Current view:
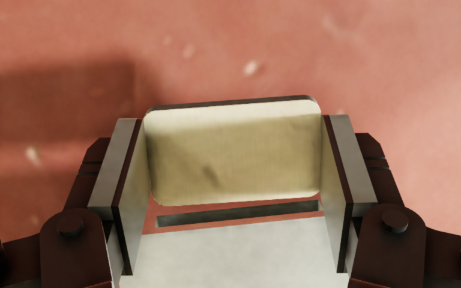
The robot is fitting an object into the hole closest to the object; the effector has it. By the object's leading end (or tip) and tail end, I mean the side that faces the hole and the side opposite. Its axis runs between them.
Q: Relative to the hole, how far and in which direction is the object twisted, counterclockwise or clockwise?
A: It's twisted 4° clockwise.
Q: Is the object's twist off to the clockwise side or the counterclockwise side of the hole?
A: clockwise
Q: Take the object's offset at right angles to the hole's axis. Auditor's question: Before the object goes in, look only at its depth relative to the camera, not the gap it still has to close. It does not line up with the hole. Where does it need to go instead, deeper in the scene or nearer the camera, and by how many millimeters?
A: Deeper in the scene, 5 mm
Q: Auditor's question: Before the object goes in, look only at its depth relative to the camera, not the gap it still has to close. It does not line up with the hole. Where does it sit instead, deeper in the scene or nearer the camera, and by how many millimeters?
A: Nearer the camera, 5 mm
